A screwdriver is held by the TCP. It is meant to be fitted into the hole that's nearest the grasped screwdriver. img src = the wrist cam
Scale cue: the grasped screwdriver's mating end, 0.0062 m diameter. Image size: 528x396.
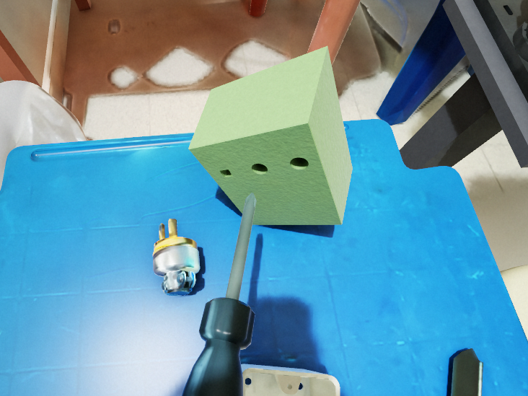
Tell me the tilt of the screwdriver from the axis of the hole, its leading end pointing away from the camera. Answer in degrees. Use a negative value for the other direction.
14
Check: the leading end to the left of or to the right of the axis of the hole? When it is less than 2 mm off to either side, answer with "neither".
neither
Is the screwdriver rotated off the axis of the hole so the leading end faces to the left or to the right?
Left
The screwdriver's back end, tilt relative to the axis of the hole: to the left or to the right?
Right
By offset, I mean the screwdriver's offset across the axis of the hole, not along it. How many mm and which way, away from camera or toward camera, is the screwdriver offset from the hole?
7.2 mm toward the camera.
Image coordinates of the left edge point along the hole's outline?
(251, 167)
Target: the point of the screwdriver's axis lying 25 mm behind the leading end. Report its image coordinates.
(245, 228)
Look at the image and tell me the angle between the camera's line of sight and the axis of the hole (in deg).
54
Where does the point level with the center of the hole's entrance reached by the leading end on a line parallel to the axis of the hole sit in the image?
(261, 161)
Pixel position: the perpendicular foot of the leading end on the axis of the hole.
(250, 199)
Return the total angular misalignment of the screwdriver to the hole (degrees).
14
